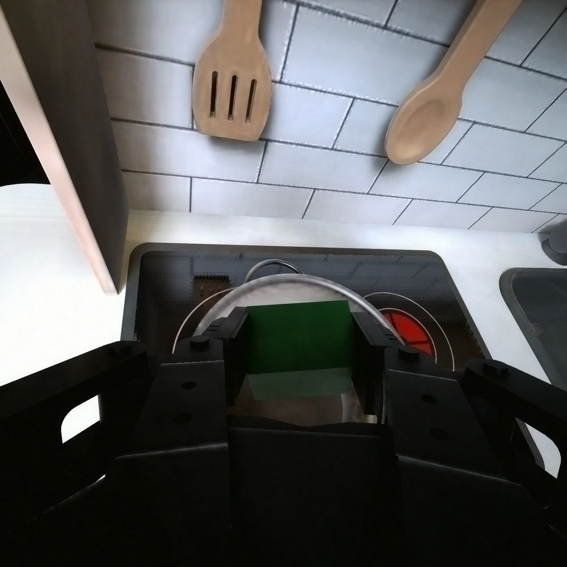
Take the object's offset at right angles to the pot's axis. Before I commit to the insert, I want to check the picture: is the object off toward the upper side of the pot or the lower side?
It's off toward the upper side in the picture.
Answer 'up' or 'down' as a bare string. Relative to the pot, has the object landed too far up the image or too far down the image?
up
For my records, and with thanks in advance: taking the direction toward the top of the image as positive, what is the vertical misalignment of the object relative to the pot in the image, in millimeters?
+2 mm
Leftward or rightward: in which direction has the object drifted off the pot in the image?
Leftward
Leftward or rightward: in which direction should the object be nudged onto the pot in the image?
Rightward
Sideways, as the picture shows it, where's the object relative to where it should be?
Too far left
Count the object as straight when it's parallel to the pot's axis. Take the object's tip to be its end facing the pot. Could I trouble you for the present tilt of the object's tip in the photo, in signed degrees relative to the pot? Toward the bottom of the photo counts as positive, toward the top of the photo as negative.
+2°
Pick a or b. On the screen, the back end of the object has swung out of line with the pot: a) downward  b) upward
b
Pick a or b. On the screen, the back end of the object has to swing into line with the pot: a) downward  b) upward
a
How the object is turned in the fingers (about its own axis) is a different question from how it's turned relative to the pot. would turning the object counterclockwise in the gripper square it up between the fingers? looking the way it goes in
no
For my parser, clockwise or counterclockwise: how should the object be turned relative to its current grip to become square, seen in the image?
clockwise
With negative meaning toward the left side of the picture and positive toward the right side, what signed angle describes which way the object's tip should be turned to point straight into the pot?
-15°
